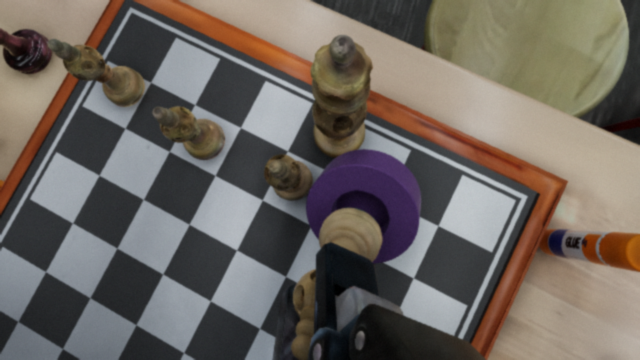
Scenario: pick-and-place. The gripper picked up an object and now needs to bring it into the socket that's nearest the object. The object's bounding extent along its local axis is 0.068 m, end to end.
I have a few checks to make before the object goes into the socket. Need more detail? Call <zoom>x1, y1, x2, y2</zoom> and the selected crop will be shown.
<zoom>200, 70, 490, 360</zoom>
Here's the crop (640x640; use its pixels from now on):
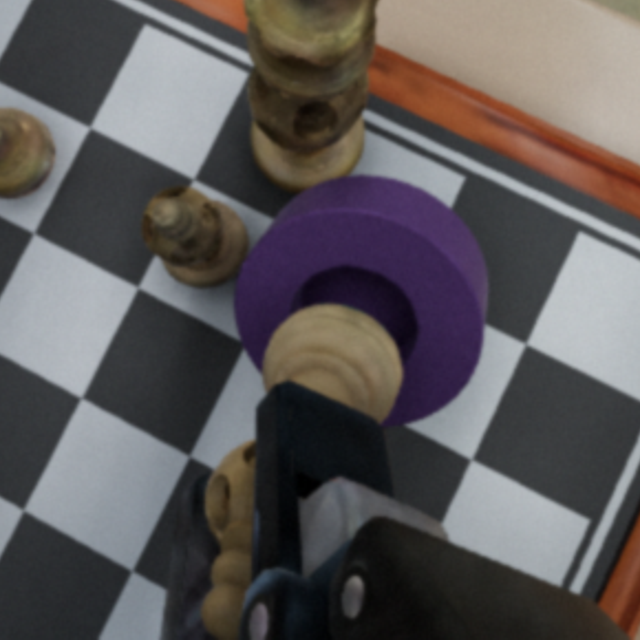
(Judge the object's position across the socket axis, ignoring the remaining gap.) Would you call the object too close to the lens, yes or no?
Yes
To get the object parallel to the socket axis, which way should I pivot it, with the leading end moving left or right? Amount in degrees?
1 deg left
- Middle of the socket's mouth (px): (352, 326)
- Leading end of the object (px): (335, 360)
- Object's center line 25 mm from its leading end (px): (304, 434)
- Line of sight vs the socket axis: 33 deg
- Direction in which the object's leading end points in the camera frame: [0.31, -0.42, 0.85]
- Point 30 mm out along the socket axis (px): (322, 401)
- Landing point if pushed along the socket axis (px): (354, 314)
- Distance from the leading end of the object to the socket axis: 3.2 mm
